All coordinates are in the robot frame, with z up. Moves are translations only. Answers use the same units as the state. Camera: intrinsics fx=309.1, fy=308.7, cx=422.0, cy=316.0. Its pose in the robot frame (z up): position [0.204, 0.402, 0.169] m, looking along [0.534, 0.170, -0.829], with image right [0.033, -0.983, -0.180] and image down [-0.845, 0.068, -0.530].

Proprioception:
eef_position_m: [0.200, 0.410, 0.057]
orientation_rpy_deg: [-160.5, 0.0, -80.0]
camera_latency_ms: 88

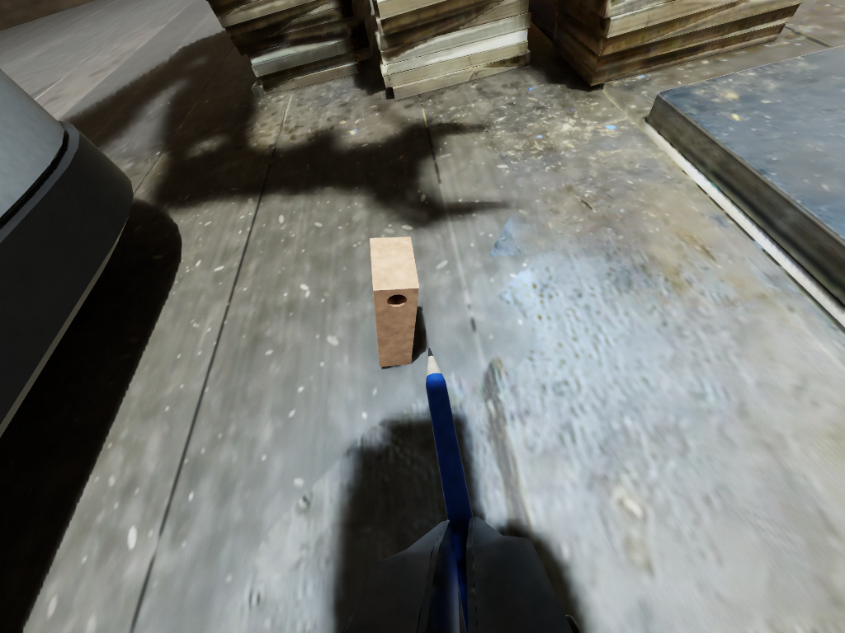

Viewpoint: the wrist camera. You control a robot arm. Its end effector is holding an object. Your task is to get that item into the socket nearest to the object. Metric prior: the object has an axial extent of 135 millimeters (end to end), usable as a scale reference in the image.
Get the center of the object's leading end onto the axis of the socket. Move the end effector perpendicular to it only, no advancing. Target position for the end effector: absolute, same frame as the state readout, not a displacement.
[0.198, 0.420, 0.060]
